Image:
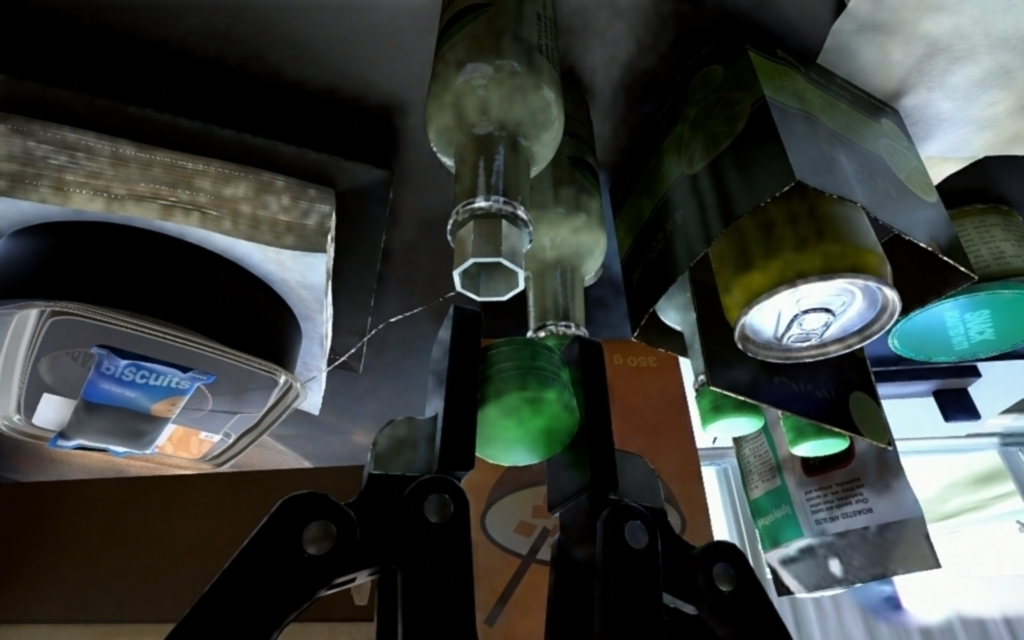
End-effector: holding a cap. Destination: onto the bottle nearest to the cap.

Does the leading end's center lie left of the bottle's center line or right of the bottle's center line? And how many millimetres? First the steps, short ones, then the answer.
Leading end at (512, 375), bottle at (489, 280)
Gap along the axis ≈ 31.7 mm
Pushed straight on, it lands at (513, 269)
Its miss has a component of 23.8 px right
Scale that way ≈ 3.67 px/mm
Offset = 23.8 / 3.67 = 6.5 mm
=> right, 6.5 mm
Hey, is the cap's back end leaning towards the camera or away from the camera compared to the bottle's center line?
towards
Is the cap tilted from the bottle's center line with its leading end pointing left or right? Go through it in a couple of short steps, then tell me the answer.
Leading end at (512, 375)
10 mm back along its center line: (517, 406)
If it were straight, that would be at (512, 414)
The difference has a component of 4.8 px right
At about 4.47 px/mm, that's 4.8 / 4.47 = 1.1 mm
Its back end leans asin(1.1 / 10) = 6° that way, so its leading end points left
=> left
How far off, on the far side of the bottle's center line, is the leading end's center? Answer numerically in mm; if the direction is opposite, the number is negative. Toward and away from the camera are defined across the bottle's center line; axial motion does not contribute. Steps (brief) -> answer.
Leading end at (512, 375), bottle at (489, 280)
Gap along the axis ≈ 31.7 mm
Pushed straight on, it lands at (513, 269)
Its miss has a component of 11.3 px towards the camera
Scale that way ≈ 2.26 px/mm
Offset = 11.3 / 2.26 = 5.0 mm
=> -5.0
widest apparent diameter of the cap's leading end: 108 px
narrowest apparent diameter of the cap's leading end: 78 px
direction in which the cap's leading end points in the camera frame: [-0.11, -0.60, 0.79]
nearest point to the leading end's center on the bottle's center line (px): (485, 384)
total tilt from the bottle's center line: 21°
